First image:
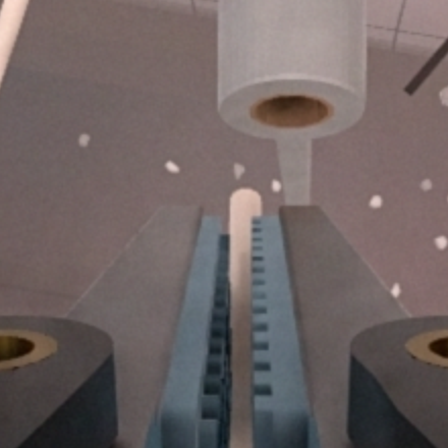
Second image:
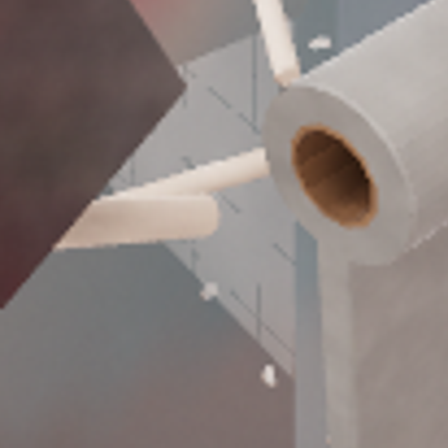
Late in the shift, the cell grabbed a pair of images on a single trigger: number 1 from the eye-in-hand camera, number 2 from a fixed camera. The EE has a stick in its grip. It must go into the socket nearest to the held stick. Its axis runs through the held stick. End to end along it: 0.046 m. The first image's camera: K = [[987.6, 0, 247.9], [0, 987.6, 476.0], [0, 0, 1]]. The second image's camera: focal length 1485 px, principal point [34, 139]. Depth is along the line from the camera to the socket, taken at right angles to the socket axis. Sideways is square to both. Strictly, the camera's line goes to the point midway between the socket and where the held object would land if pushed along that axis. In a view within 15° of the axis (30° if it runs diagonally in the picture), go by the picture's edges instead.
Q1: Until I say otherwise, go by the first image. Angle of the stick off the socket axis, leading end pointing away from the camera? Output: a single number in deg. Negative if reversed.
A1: 28

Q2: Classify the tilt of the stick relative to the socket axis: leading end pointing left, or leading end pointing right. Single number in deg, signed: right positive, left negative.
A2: 0

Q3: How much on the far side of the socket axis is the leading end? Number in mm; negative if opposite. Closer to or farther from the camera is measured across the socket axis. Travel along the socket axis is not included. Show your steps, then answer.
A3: The first image: leading end at [245, 197], socket at [291, 111]
The second image: leading end at [206, 214], socket at [333, 176]
Let g be the gap along the axis, d the offset away from the first image's camera, and s the offset to the right in the first image
s ≈ -6.1 mm
In the first image it looks 10.9 mm out along the axis: 0.92 g + 0.39 d + 0.01 s = 10.9
In the second image it looks -3.4 mm across the axis (down is positive): 0.64 d + 0.77 s = -3.4
Solving: g = 11.1 mm, d = 2.0 mm
Final answer: 2.0

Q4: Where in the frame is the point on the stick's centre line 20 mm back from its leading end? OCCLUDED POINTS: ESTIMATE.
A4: [243, 311]

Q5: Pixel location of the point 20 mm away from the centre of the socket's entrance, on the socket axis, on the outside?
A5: [290, 258]

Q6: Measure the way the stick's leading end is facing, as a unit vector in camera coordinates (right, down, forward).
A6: [0.01, -0.86, 0.51]

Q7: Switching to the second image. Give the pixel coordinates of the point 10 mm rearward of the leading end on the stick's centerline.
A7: [135, 220]

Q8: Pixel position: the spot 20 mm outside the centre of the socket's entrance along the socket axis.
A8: [179, 274]

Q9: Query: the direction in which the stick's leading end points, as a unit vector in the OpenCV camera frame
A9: [0.74, -0.01, 0.67]

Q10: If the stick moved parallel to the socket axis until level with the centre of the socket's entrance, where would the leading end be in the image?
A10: [288, 164]

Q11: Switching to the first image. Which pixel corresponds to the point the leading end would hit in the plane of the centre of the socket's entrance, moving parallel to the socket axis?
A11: [246, 117]
